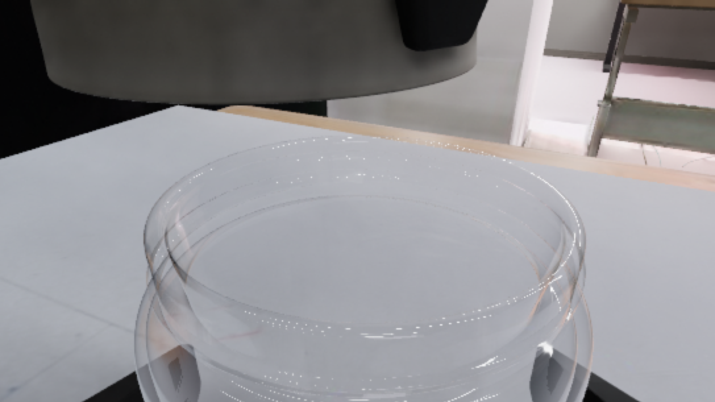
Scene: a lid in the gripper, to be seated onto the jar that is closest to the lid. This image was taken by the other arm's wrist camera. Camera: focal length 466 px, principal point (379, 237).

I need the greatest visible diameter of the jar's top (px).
445 px
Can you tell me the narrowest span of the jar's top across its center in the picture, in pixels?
202 px
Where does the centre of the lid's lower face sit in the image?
(278, 56)
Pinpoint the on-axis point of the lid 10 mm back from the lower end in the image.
(272, 4)
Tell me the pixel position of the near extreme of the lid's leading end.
(258, 104)
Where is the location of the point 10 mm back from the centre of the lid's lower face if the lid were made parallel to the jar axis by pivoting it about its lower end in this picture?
(274, 4)
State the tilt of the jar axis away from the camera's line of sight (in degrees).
65.3°
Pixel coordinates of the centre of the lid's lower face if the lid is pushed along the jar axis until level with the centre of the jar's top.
(284, 137)
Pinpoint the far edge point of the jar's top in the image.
(352, 132)
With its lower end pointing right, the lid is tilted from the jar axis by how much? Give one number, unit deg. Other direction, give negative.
1.3
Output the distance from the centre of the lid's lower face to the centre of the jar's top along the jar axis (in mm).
18.0 mm
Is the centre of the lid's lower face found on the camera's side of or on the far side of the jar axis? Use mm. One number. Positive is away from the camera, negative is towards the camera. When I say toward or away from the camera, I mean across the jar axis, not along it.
33.3
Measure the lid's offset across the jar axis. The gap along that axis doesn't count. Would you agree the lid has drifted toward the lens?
No
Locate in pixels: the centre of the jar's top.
(368, 195)
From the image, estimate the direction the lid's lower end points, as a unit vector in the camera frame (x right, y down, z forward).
[0.00, 0.87, 0.50]
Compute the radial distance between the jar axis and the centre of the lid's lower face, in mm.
37.1 mm
